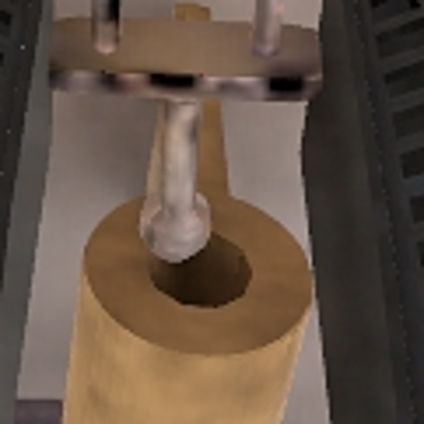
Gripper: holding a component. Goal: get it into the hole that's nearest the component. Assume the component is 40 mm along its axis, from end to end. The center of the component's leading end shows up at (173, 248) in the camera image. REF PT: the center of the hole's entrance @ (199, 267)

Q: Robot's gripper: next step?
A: Tilt the component's tail end 4° right and 5° away from the camera, pivoting on its leading end. Move the component 3.0 mm right. Then guide it straight in.
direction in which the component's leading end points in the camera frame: [-0.04, 0.77, 0.64]
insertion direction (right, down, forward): [-0.13, 0.80, 0.58]
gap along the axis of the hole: 2.3 mm
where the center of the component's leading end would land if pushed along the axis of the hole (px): (171, 263)
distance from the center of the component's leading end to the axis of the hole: 3.1 mm
